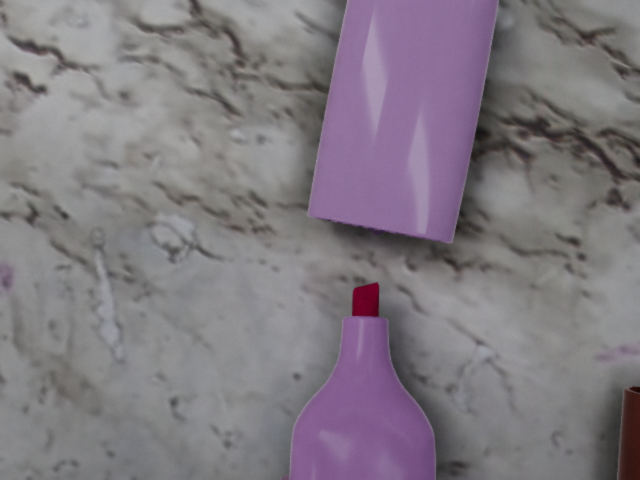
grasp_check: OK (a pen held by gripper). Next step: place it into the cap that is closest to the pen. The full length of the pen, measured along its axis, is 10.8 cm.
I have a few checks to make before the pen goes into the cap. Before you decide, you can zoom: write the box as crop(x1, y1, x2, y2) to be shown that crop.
crop(220, 160, 540, 480)
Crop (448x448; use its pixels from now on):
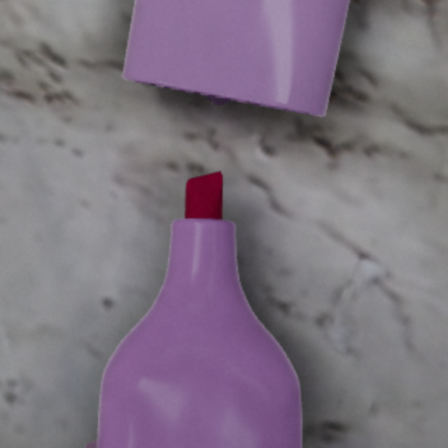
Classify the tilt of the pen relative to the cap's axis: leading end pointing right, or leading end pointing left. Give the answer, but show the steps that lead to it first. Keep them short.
Leading end at [204, 170]
20 mm back along its center line: [201, 351]
If it were straight, that would be at [172, 342]
The difference has a component of 29.7 px right
At about 8.96 px/mm, that's 29.7 / 8.96 = 3.3 mm
Its back end leans asin(3.3 / 20) = 9° that way, so its leading end points left
So: Left
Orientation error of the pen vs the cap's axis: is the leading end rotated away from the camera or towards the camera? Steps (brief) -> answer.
If it were straight, the pen would be seen about 94° from end-on
It's seen about 82° from end-on
Its back end leans 94 - 82 = 12° towards the camera, so its leading end points away from the camera
So: Away
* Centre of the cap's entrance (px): [222, 97]
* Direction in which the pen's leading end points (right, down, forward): [0.03, -0.98, 0.20]
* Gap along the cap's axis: 8.6 mm
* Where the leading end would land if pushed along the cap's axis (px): [218, 96]
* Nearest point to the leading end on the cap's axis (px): [209, 170]
